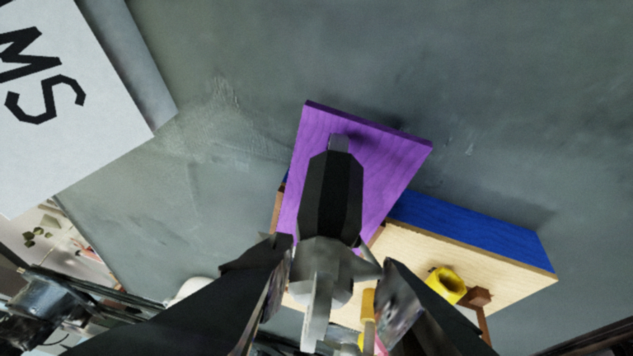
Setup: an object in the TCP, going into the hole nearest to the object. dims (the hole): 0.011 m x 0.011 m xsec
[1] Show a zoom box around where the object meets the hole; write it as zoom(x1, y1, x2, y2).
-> zoom(290, 100, 410, 220)
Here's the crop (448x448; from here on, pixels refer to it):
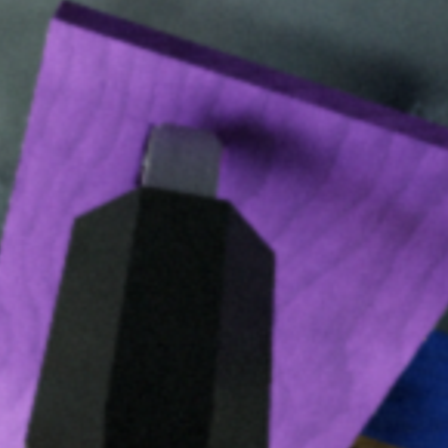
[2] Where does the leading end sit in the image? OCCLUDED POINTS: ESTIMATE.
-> (183, 143)
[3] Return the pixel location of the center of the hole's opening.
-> (178, 169)
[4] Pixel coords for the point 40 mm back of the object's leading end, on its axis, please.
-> (155, 357)
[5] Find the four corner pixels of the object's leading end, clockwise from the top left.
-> (160, 117), (216, 127), (205, 168), (152, 159)
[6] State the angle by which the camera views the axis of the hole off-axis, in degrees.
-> 35.3 degrees
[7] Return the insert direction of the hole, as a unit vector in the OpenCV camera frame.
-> [0.22, -0.65, 0.73]
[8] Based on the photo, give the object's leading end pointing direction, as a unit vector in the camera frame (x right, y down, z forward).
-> [0.14, -0.75, 0.65]
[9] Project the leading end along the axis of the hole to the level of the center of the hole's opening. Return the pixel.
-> (187, 130)
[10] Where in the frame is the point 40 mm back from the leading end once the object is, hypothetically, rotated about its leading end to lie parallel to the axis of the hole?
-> (129, 326)
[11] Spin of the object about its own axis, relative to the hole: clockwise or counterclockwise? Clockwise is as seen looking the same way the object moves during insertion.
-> counterclockwise
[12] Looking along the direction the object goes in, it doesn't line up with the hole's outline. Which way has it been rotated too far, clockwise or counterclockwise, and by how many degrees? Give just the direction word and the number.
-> counterclockwise 6.1
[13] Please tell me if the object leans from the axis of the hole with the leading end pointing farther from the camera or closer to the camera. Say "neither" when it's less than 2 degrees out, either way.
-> closer
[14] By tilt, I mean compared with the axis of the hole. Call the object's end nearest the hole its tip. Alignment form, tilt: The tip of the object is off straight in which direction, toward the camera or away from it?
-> The tip is off straight by 6.1° toward the camera.
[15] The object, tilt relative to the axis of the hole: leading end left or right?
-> left
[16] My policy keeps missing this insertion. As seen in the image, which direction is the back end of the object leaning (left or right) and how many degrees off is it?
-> Right, 6.0 degrees
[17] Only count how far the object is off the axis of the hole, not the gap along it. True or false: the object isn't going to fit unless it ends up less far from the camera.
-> False
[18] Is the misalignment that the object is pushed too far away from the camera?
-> No
